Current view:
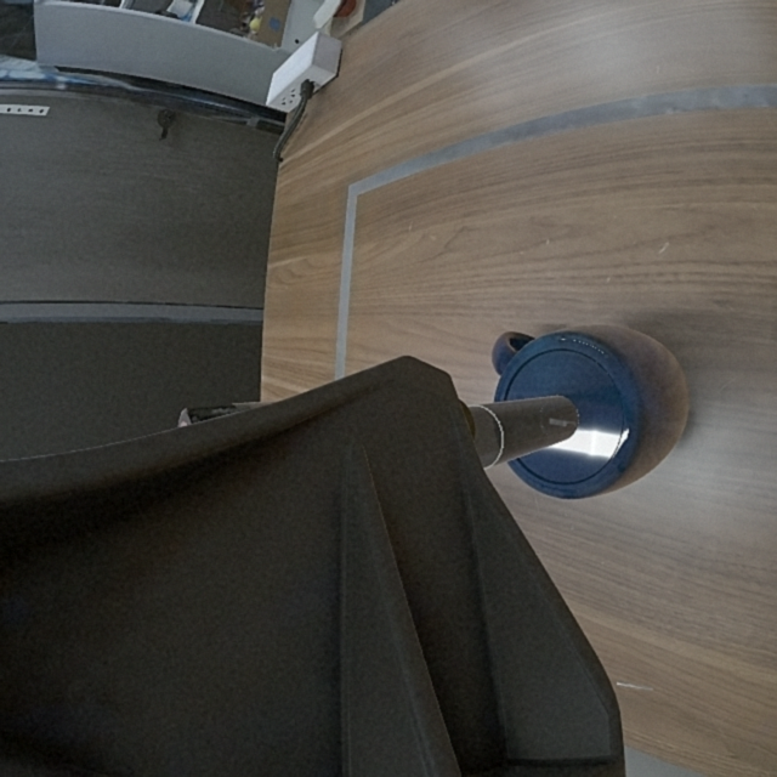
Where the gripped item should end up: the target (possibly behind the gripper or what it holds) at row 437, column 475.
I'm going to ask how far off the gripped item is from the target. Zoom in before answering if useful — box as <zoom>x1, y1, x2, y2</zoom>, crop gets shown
<zoom>360, 310, 530, 480</zoom>
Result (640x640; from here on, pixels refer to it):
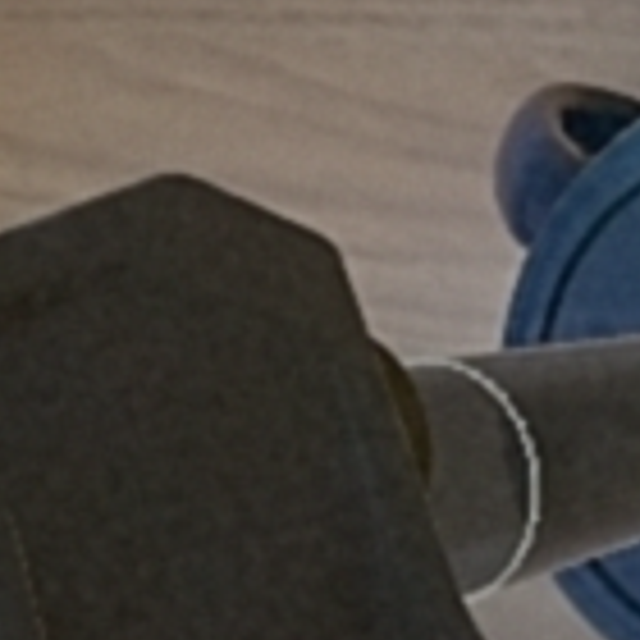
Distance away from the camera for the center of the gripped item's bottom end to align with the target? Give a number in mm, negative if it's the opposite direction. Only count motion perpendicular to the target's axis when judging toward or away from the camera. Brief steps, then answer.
Leading end at x=336, y=447, target at x=431, y=483
Gap along the axis ≈ 17.4 mm
Pushed straight in, it lands at x=489, y=420
Its miss has a component of 68.9 px toward the camera
Scale that way ≈ 10.92 px/mm
Offset = 68.9 / 10.92 = 6.3 mm
Answer: 6.3
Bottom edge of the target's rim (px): x=452, y=600
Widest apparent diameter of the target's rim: 236 px
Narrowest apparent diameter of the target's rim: 187 px
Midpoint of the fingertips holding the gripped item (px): x=135, y=326
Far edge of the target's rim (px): x=342, y=499
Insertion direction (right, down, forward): [0.75, -0.04, 0.66]
